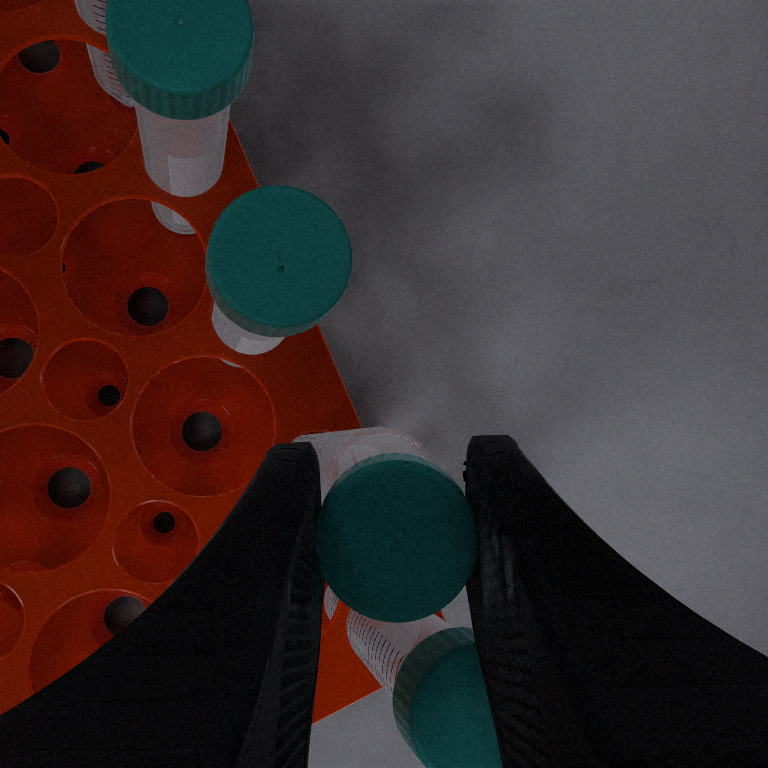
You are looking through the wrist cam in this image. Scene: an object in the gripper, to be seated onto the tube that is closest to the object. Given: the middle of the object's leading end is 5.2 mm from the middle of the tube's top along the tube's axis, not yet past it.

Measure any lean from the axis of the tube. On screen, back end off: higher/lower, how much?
Lower, 4°
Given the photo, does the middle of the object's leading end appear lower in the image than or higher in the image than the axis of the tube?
lower
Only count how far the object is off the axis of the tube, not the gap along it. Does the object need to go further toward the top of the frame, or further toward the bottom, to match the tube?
Further toward the top
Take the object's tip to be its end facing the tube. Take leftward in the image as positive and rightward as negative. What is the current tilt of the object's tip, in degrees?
-12°
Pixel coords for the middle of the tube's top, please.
[381, 483]
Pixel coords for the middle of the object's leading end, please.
[395, 529]
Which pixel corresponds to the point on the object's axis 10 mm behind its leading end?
[396, 541]
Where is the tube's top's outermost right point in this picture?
[436, 483]
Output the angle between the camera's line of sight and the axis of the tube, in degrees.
12°
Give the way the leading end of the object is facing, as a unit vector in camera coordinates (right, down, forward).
[-0.01, 0.01, 1.00]
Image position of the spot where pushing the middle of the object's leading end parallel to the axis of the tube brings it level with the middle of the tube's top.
[386, 526]
